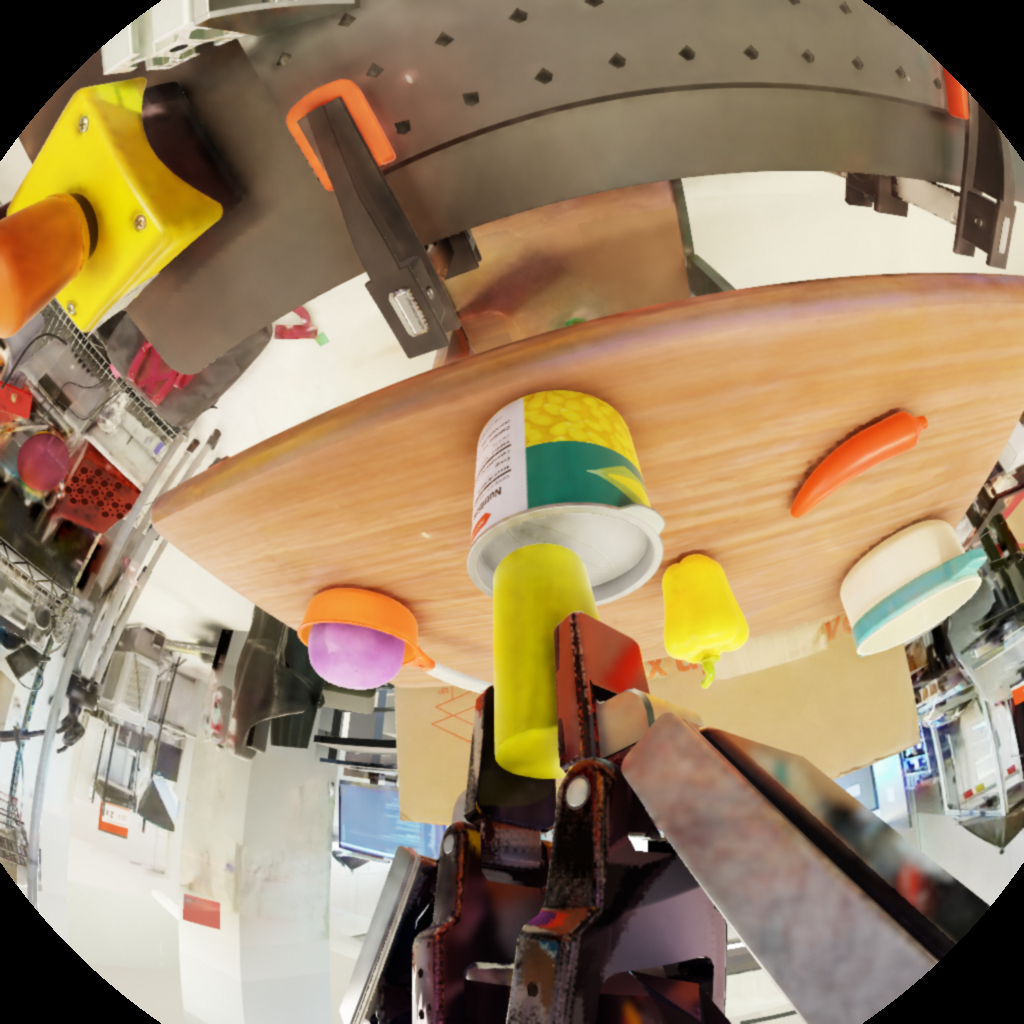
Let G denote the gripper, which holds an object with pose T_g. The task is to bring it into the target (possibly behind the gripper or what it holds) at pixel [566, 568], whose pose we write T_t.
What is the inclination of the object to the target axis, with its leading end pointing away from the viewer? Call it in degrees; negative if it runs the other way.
18
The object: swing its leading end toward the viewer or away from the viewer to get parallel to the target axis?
toward
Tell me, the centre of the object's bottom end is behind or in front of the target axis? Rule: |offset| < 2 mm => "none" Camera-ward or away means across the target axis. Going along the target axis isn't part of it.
in front
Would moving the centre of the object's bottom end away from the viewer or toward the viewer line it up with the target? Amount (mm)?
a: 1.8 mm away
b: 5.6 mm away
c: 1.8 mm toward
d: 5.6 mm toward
b
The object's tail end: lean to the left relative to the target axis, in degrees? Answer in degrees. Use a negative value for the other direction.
-4
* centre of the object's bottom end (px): [540, 580]
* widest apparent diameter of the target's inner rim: 177 px
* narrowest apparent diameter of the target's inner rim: 93 px
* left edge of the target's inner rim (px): [478, 574]
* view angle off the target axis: 59°
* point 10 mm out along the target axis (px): [568, 595]
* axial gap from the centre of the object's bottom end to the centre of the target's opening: 6.8 mm
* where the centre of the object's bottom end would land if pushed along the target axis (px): [539, 562]
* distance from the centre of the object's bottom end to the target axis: 10.2 mm
